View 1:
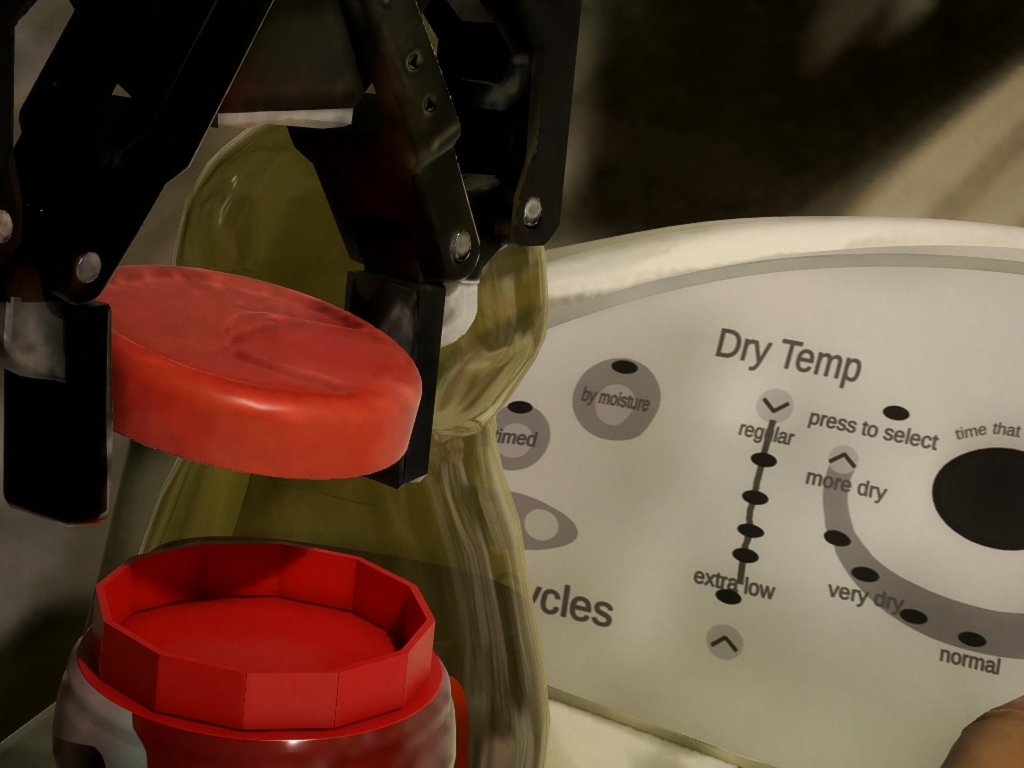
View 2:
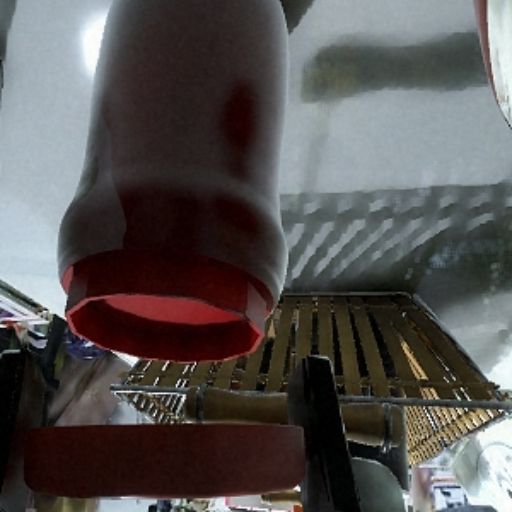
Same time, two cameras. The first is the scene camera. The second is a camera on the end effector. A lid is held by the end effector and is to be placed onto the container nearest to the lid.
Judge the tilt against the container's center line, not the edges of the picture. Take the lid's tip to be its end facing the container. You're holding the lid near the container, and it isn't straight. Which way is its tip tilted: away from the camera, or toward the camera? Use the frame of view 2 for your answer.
toward

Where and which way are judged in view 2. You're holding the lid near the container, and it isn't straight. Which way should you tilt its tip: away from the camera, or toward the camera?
away

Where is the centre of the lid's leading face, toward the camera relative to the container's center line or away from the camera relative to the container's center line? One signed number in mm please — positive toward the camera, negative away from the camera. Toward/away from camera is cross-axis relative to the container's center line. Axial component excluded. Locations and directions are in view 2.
18.3

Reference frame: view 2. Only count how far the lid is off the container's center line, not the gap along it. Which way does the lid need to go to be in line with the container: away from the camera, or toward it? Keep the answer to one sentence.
It needs to go away from the camera.

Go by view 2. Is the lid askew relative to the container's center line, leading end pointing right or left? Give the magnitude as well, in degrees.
6° left

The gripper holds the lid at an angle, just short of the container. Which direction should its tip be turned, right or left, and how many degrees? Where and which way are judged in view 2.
Right, 6 degrees

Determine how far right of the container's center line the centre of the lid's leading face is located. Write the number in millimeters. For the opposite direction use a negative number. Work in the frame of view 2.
3.1

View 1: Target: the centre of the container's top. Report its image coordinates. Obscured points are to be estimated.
(265, 602)

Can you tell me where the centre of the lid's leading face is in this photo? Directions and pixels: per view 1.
(226, 400)

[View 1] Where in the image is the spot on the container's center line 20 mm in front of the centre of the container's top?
(273, 493)

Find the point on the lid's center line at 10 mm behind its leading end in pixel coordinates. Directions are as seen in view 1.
(239, 348)

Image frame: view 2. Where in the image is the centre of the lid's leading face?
(166, 428)

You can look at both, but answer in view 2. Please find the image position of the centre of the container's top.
(164, 334)

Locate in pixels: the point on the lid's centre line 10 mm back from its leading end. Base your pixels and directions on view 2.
(166, 470)

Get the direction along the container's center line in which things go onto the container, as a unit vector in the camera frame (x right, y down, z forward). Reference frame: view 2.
[0.09, -0.94, 0.33]

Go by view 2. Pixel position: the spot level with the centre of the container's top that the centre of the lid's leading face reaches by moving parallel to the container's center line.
(178, 312)

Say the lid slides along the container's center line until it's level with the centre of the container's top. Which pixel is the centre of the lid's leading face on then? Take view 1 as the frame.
(215, 563)
